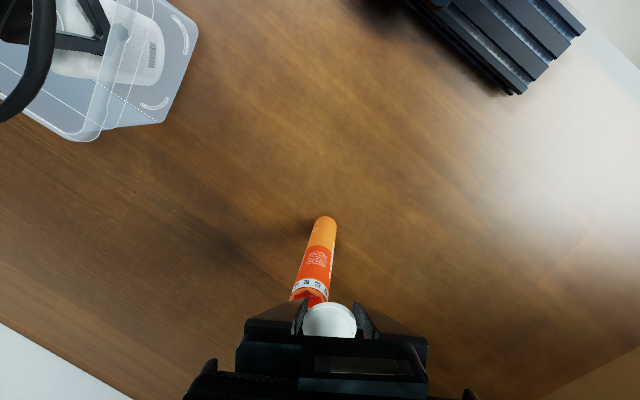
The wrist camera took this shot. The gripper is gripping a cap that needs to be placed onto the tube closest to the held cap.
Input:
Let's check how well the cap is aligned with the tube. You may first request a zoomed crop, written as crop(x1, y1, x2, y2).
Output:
crop(260, 230, 400, 370)
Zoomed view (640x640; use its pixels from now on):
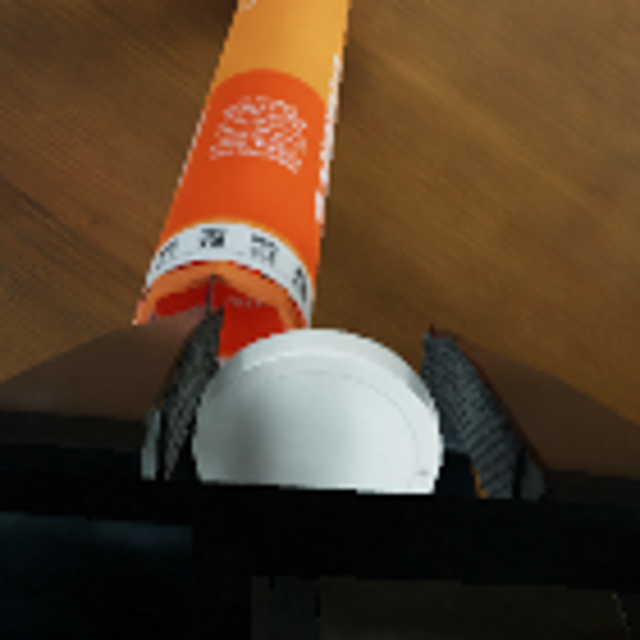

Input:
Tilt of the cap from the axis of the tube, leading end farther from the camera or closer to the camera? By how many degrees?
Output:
3° farther

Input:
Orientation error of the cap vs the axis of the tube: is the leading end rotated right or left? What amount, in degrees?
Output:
4° left

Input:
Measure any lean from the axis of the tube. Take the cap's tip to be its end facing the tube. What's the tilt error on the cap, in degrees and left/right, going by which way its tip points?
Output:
4° left

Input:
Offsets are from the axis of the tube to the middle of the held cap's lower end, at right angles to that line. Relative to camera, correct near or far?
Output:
Far

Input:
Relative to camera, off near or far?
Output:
Near

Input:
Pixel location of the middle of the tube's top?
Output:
(217, 349)

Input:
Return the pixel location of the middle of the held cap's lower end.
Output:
(316, 427)

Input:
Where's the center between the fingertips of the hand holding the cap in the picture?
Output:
(319, 344)

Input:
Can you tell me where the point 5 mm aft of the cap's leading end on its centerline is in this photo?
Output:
(316, 455)

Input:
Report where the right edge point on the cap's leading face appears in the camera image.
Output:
(435, 444)

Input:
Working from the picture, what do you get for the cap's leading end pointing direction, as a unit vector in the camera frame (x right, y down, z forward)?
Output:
[0.04, -0.29, 0.96]

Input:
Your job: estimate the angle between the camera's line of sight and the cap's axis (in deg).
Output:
43

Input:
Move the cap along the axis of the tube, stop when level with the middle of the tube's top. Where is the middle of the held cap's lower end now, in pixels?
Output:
(324, 350)

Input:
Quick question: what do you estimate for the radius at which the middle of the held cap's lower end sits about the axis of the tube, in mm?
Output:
17
